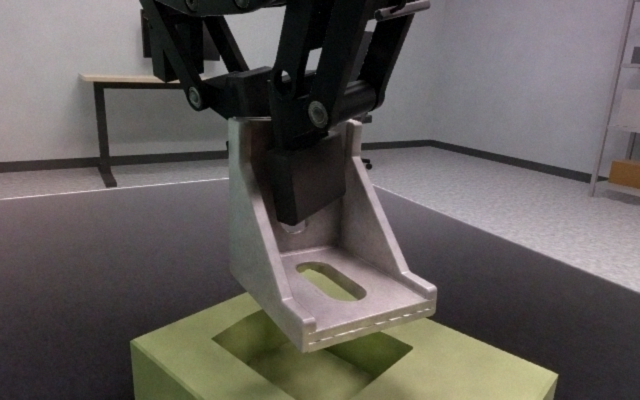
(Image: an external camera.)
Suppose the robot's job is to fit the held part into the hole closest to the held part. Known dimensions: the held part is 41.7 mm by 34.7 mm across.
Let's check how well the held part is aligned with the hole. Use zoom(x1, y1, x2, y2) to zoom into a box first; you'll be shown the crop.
zoom(150, 30, 520, 400)
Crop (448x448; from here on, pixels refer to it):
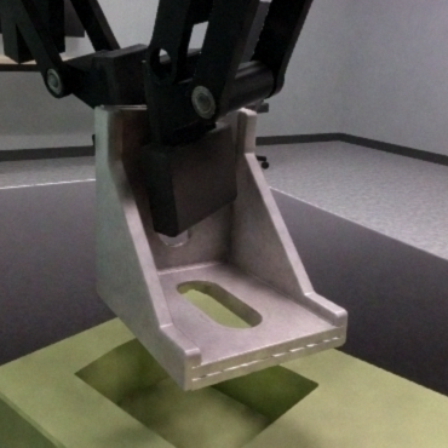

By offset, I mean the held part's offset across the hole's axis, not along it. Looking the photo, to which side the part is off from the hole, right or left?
Right

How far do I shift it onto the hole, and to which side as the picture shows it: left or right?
3.1 mm to the left

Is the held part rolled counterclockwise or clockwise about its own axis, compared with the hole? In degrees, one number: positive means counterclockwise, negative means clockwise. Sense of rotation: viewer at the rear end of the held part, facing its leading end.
-16.2

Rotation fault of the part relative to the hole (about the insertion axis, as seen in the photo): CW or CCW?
CW

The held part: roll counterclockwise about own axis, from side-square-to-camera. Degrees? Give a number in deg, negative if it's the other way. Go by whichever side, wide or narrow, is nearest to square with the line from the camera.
+34.1

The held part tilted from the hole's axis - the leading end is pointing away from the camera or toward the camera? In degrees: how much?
0.7° toward

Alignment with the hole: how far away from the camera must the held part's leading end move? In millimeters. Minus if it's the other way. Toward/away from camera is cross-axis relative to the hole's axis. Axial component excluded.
+6.7

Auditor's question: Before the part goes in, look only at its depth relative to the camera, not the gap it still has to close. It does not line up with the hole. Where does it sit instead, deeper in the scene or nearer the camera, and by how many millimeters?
Nearer the camera, 6.7 mm

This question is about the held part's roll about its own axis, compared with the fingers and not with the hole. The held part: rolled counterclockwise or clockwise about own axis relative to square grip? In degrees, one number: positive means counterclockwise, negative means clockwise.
-16.1

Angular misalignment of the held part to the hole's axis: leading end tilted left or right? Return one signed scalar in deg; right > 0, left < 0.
-1.4

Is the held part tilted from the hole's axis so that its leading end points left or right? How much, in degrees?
1.4° left

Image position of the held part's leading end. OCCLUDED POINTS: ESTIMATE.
[209, 326]

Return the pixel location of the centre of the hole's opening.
[192, 377]

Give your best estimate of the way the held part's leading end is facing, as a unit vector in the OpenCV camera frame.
[-0.06, 0.96, 0.26]

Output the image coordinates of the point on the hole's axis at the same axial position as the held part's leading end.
[194, 310]

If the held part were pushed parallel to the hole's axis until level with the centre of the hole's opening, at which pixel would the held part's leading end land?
[205, 396]
